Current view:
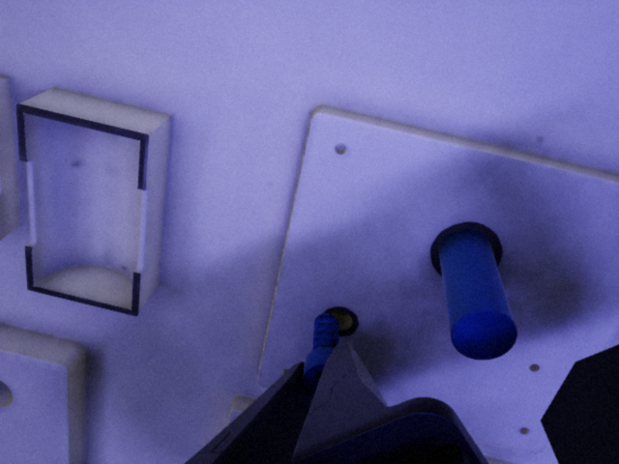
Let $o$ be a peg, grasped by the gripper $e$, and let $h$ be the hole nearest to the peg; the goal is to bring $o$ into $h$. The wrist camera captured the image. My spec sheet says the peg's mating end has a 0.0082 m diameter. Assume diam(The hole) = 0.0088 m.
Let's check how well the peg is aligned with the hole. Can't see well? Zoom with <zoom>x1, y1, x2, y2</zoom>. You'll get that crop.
<zoom>270, 260, 370, 360</zoom>
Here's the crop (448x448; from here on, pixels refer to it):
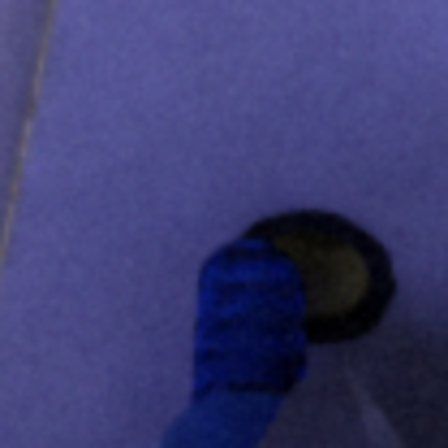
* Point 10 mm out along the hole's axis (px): (301, 360)
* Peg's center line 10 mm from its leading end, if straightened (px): (237, 368)
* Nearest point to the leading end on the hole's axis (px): (308, 304)
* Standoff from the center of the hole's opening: 3 mm
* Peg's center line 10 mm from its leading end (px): (249, 367)
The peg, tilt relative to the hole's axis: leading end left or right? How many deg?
5 deg left
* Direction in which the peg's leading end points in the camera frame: [0.04, -0.46, 0.89]
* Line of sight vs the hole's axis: 37 deg
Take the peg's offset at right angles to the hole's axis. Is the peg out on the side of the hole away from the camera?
No
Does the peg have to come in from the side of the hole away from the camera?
No
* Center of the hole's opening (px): (312, 277)
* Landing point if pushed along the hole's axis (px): (256, 257)
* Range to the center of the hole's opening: 19.7 cm
